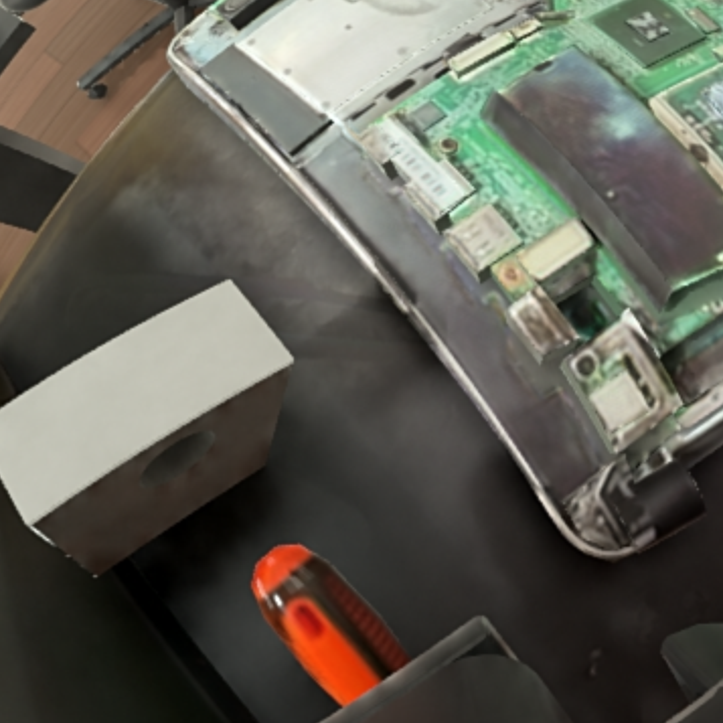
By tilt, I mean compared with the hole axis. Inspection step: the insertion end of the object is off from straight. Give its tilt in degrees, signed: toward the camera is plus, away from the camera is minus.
6°
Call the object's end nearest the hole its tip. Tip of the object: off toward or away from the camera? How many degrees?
Toward, 6°
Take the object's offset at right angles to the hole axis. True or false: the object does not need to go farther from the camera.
False
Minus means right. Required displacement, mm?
4.0 mm
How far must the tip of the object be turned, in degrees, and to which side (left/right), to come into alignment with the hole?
5 degrees, right
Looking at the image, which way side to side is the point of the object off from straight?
Left
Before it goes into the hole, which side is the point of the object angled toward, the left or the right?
It's angled toward the left.
